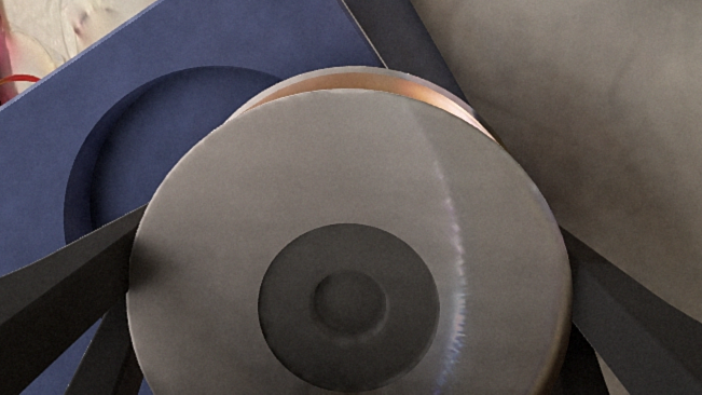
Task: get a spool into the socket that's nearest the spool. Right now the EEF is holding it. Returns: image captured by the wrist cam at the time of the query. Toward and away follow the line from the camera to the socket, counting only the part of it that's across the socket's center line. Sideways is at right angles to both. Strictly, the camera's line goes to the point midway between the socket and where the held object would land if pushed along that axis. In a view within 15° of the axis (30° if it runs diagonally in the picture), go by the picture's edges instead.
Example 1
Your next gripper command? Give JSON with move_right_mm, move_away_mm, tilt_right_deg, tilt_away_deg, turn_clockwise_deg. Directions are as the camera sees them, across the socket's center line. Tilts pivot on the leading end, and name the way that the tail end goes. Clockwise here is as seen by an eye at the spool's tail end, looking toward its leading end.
{"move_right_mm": -27.1, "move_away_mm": 15.4, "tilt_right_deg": -1, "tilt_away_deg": -5, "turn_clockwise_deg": 0}
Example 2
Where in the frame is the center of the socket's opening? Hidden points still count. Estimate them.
(221, 223)
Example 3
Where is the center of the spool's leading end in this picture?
(356, 239)
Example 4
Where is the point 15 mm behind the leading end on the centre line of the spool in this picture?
(352, 274)
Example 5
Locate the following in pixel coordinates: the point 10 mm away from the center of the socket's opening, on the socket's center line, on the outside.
(208, 238)
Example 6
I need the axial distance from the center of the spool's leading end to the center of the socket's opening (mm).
17.1 mm
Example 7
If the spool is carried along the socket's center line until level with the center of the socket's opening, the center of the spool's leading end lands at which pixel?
(359, 214)
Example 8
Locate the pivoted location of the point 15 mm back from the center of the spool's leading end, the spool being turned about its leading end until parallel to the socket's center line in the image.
(353, 267)
